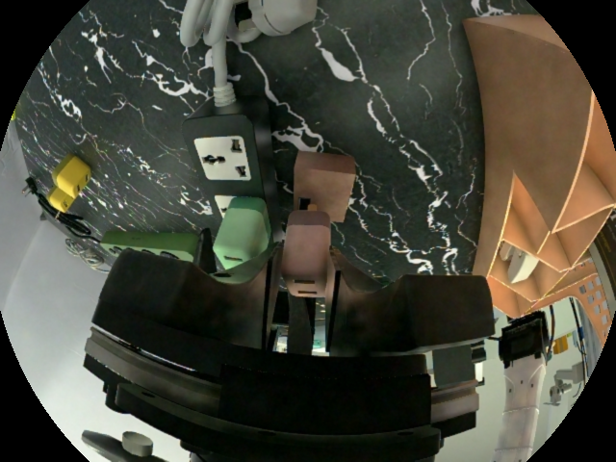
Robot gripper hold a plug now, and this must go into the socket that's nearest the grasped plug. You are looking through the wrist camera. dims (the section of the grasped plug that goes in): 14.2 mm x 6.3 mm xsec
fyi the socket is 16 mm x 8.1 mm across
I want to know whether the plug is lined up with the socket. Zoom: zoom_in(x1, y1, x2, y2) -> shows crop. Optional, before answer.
zoom_in(250, 180, 360, 290)
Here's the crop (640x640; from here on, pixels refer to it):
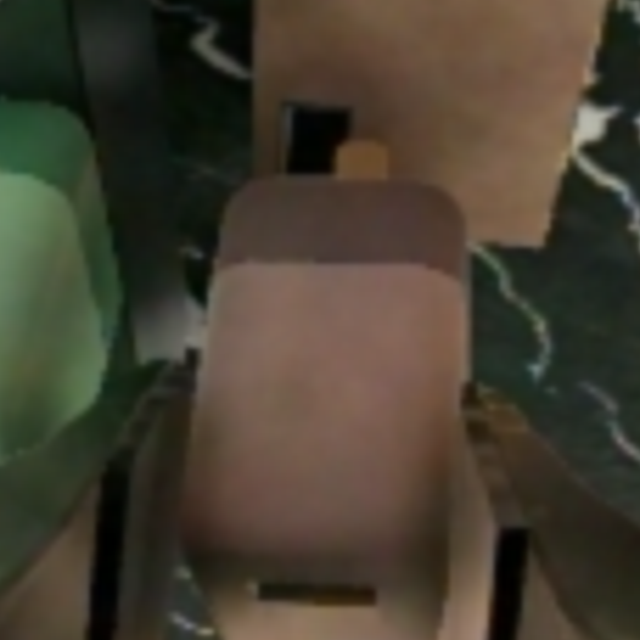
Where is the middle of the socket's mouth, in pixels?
[313, 154]
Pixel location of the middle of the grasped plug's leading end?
[367, 177]
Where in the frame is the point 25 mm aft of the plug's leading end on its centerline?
[351, 339]
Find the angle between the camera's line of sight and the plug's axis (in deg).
49.3
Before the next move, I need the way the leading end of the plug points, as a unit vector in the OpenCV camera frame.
[0.09, -0.81, 0.58]
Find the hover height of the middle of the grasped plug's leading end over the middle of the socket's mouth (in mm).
3
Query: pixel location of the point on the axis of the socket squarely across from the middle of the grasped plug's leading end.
[310, 170]
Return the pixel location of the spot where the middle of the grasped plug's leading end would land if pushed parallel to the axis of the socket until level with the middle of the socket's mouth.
[368, 161]
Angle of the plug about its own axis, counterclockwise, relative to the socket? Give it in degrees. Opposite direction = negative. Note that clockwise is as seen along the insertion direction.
8.4
